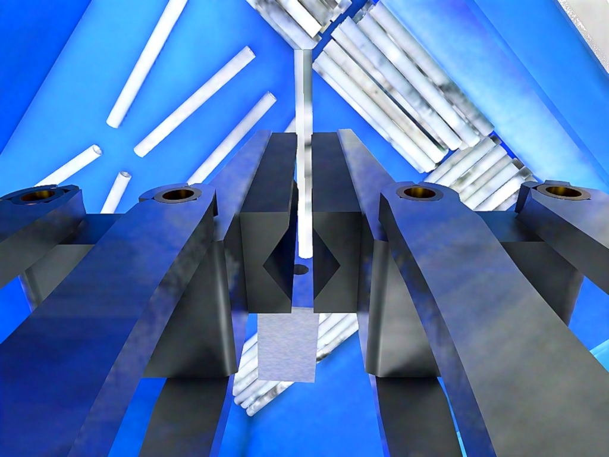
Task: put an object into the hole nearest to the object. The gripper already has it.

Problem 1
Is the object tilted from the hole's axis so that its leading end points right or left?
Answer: Right
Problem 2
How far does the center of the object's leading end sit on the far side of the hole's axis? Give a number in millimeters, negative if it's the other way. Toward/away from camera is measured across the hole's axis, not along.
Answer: -2.3
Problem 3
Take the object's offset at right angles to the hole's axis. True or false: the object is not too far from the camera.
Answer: True
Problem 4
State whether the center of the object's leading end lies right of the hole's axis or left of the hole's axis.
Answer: Right
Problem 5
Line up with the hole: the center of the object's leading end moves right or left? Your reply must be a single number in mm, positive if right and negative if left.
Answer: -2.4
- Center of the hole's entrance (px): [298, 269]
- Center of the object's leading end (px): [306, 254]
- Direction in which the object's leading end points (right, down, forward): [0.02, 0.90, 0.43]
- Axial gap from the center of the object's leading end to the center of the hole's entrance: 7.3 mm
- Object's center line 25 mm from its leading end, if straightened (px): [309, 183]
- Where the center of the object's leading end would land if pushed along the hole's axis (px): [305, 273]
